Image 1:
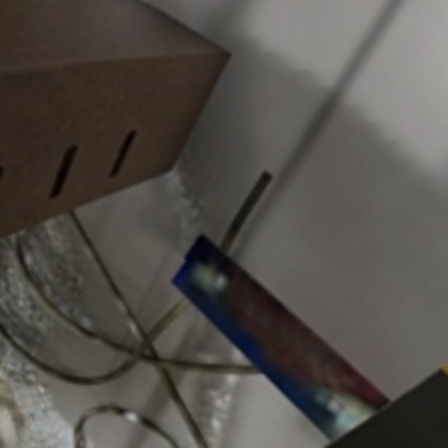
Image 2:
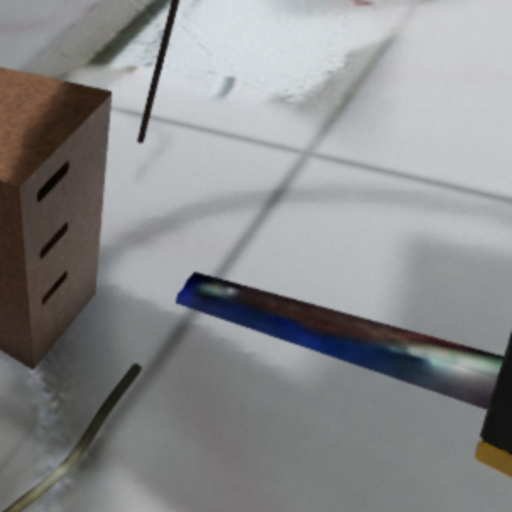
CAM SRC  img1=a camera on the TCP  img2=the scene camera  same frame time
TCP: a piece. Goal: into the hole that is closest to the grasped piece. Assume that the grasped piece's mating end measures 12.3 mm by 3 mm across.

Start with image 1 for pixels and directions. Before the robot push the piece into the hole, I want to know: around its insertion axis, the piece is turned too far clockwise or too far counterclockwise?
Too far clockwise
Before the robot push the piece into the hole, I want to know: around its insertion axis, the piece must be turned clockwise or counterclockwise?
Counterclockwise
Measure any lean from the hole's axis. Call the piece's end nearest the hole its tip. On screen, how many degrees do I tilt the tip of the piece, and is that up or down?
5°, down
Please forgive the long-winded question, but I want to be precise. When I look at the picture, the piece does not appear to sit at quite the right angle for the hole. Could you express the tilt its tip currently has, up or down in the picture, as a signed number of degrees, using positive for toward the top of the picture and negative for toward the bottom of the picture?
+5°
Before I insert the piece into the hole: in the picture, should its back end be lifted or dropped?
Lifted
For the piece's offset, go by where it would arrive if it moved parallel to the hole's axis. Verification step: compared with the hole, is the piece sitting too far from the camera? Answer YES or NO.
NO
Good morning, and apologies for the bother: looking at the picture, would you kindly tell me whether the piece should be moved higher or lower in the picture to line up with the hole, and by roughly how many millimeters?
Lower, by 1.8 mm
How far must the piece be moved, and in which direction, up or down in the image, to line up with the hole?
1.8 mm down
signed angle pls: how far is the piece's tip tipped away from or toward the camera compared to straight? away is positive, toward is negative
+8°
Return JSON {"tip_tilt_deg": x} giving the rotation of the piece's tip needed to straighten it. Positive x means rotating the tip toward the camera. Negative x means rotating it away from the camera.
{"tip_tilt_deg": 8}
